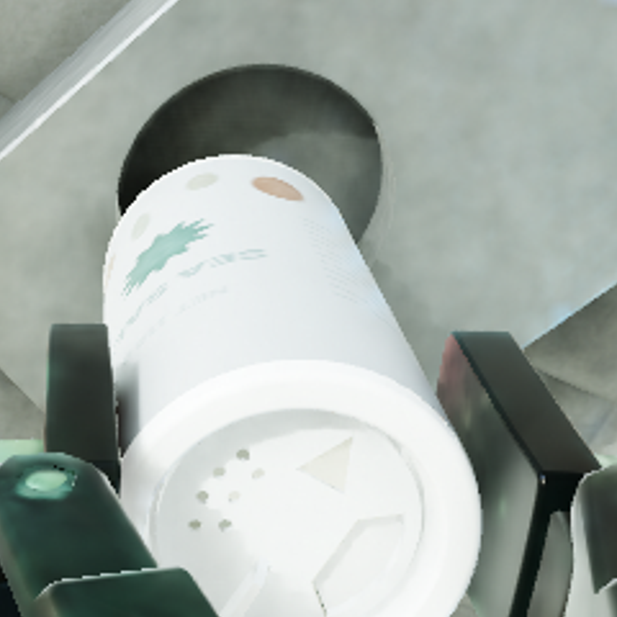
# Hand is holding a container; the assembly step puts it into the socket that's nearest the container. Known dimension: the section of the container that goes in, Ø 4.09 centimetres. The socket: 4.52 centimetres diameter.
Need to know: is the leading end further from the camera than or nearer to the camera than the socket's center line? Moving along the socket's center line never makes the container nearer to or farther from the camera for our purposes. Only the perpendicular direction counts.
Further
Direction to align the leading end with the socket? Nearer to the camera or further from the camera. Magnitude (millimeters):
9.8 mm nearer
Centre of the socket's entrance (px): (254, 205)
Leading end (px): (227, 276)
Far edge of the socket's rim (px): (279, 329)
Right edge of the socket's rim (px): (394, 171)
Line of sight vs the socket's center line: 18°
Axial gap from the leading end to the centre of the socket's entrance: 3.5 mm
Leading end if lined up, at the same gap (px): (255, 211)
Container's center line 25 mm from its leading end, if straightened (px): (237, 335)
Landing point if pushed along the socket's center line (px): (226, 269)
